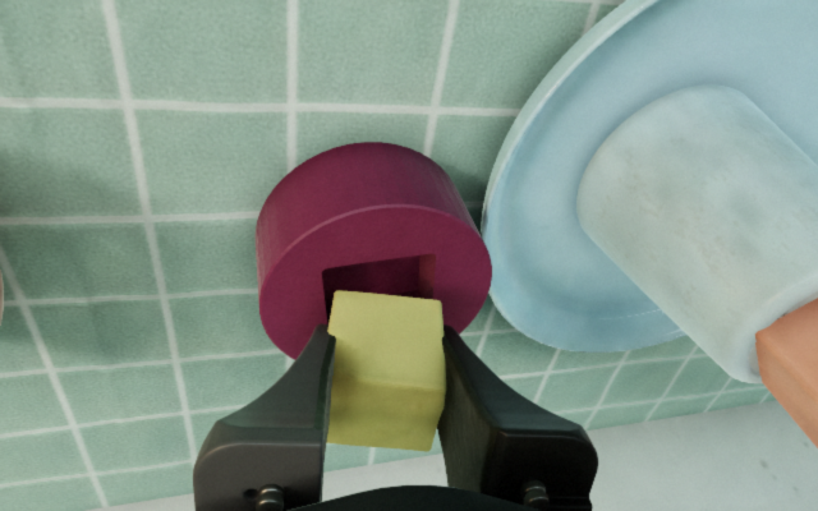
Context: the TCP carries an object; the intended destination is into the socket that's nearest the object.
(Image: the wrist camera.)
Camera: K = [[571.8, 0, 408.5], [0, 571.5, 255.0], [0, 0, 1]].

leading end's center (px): (384, 331)
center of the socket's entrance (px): (380, 300)
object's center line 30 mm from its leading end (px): (378, 407)
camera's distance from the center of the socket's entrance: 19.3 cm
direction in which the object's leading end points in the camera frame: [0.02, -0.65, 0.76]
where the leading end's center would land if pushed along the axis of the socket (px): (379, 314)
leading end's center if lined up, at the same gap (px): (385, 317)
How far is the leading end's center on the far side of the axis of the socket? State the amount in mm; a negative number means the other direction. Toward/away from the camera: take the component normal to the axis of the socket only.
6.9
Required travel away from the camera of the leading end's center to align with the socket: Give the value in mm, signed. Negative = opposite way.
-6.9
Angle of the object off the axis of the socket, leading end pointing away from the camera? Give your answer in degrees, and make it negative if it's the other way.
4
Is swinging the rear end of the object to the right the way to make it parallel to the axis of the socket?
yes
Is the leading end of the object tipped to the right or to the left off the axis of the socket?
right
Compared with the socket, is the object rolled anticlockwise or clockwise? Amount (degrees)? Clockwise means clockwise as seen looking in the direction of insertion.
clockwise, 5°
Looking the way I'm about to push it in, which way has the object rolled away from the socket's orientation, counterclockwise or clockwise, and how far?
Clockwise, 5°.
